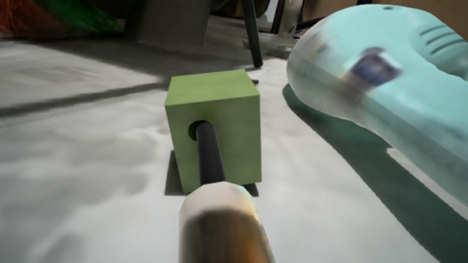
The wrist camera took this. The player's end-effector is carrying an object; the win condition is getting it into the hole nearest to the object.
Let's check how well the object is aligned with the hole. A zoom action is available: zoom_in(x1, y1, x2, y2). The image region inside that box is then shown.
zoom_in(170, 70, 270, 170)
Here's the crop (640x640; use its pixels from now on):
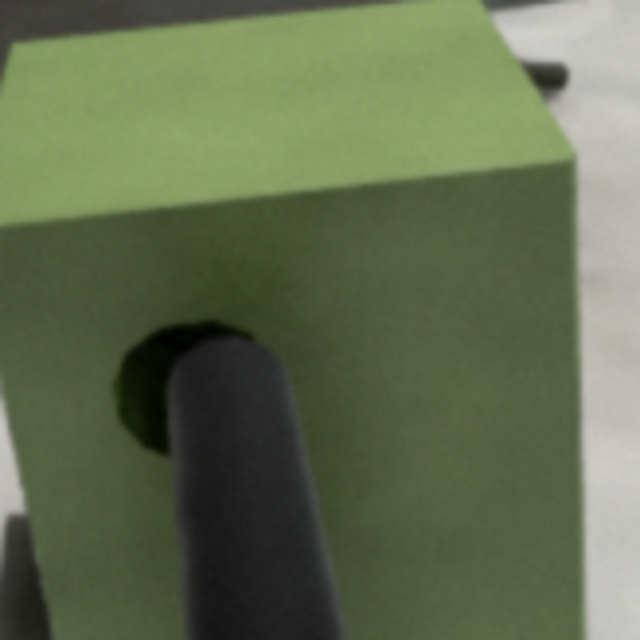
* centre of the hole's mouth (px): (196, 392)
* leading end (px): (228, 384)
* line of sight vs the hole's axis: 28.1 degrees
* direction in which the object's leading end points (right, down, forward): [-0.12, -0.47, 0.87]
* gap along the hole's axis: 6.3 mm
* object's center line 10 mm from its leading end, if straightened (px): (235, 476)
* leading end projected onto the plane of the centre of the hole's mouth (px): (225, 334)
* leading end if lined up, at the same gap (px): (198, 444)

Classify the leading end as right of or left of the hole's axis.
right

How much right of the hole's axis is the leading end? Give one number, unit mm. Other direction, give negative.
1.9

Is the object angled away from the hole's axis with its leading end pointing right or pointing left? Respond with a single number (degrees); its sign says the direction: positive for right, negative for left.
0.5

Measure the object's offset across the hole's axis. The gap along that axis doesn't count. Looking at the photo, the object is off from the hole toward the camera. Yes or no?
Yes
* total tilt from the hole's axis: 0.5 degrees
